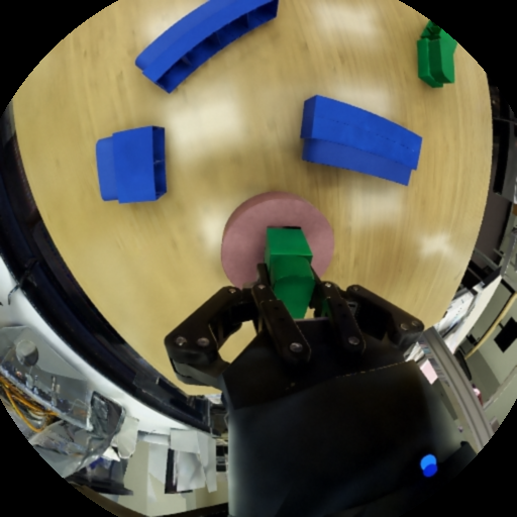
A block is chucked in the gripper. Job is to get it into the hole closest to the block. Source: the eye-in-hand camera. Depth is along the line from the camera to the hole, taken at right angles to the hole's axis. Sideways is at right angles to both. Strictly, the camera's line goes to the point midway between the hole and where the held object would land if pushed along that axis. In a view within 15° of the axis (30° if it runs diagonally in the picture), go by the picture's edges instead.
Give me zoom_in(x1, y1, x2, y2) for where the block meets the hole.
zoom_in(200, 180, 350, 330)
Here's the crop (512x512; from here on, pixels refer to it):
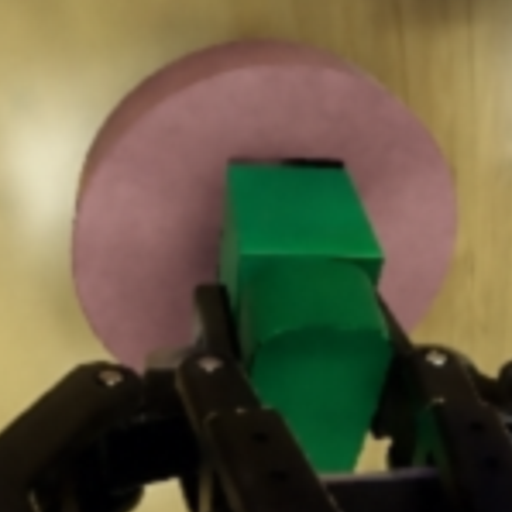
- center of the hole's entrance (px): [273, 261]
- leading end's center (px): [275, 267]
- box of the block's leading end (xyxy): [213, 164, 348, 349]
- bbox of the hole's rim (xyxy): [210, 156, 345, 349]
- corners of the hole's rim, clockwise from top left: [228, 156], [345, 160], [310, 347], [210, 349]
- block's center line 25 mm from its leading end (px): [287, 327]
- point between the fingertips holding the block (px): [285, 323]
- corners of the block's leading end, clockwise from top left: [227, 164], [348, 168], [313, 349], [213, 349]
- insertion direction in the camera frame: [-0.11, -0.53, 0.84]
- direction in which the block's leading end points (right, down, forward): [-0.03, -0.60, 0.80]
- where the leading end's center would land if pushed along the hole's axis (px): [271, 256]
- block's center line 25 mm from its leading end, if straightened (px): [295, 320]
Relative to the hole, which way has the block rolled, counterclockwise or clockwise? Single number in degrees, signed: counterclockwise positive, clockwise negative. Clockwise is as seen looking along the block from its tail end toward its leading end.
2
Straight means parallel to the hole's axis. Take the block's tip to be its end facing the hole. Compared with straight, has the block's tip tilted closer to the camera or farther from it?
Closer to the camera.
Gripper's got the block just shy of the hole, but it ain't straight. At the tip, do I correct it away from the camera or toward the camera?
Away
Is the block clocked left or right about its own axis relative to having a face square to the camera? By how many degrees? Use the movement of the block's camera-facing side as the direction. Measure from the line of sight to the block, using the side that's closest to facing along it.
15 degrees right
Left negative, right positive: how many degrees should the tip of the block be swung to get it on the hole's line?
-6°
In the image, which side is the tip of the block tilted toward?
Right
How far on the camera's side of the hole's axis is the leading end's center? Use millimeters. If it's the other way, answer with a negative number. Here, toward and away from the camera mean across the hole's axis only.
2
